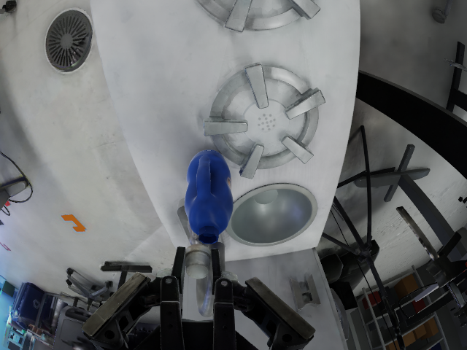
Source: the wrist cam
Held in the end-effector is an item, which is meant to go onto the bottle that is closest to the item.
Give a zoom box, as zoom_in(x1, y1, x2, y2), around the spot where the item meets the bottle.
zoom_in(150, 200, 250, 300)
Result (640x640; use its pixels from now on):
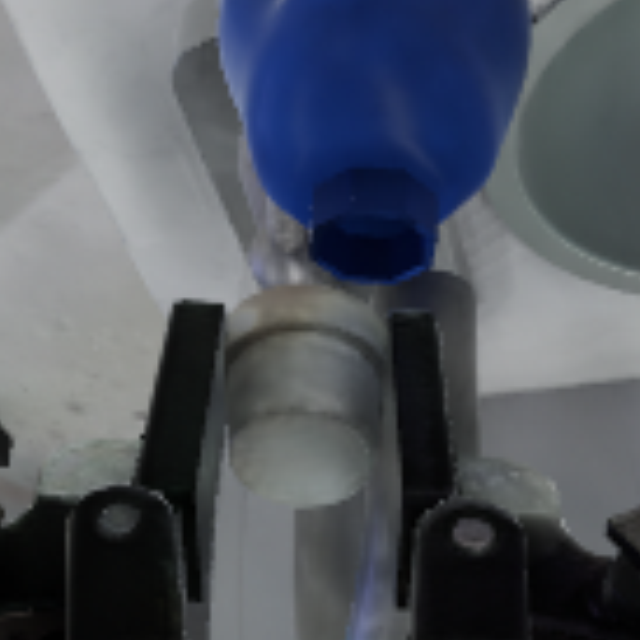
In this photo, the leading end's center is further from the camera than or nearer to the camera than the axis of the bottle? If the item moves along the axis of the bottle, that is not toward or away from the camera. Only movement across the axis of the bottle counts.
further
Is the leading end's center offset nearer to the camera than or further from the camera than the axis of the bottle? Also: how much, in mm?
further, 5.1 mm
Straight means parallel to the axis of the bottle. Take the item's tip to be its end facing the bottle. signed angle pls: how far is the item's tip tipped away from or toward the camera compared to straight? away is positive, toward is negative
+20°
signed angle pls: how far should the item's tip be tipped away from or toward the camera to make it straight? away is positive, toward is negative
-20°
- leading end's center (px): x=305, y=348
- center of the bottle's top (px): x=373, y=249
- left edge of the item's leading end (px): x=218, y=344
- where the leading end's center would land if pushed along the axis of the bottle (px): x=308, y=266
